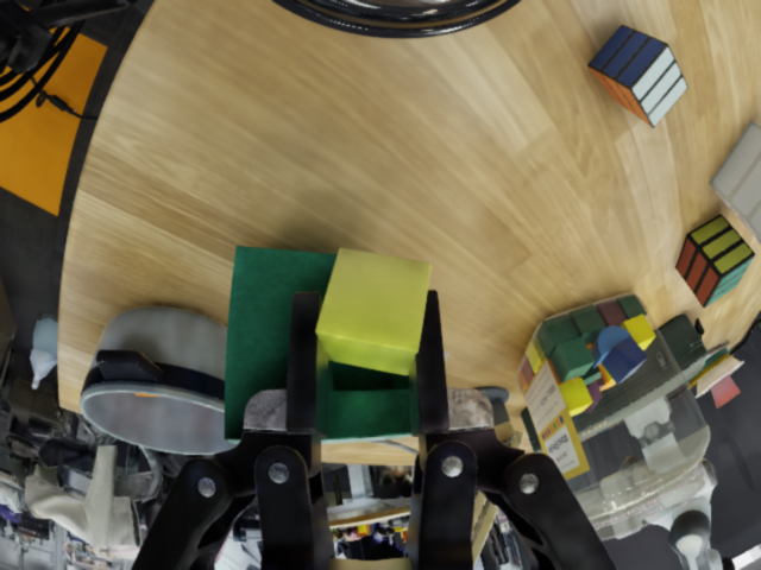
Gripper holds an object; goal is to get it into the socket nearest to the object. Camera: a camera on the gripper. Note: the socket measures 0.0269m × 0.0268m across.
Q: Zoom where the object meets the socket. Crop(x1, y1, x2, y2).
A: crop(290, 260, 450, 420)
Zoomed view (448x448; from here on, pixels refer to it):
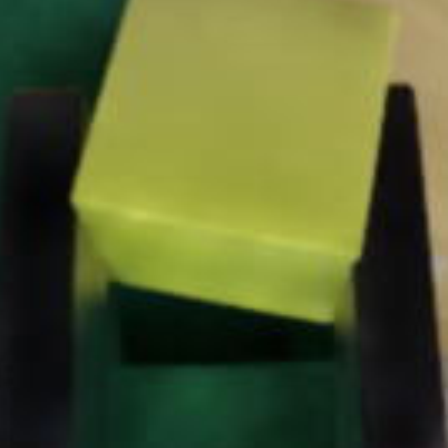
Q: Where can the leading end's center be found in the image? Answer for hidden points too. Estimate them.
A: (240, 198)
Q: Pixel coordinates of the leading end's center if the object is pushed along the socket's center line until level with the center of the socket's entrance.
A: (220, 219)
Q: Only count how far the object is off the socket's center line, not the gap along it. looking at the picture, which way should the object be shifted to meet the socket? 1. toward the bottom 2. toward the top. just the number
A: 1
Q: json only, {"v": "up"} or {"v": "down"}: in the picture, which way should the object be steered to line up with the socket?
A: {"v": "down"}
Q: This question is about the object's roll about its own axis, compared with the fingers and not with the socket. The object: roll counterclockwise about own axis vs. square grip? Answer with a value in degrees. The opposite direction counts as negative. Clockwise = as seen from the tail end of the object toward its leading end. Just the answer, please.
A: -12
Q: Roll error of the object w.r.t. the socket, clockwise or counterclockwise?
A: Clockwise
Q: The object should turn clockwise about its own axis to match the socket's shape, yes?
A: No
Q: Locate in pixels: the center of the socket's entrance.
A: (224, 255)
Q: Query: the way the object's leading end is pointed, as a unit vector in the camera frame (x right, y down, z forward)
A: [-0.02, 0.46, 0.89]
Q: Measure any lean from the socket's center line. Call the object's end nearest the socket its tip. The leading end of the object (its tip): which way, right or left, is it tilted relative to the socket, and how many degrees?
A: Right, 18°
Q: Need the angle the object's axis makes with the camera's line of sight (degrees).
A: 20 degrees
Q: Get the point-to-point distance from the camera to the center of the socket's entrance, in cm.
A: 12.0 cm
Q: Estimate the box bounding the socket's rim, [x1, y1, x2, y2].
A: [110, 149, 340, 366]
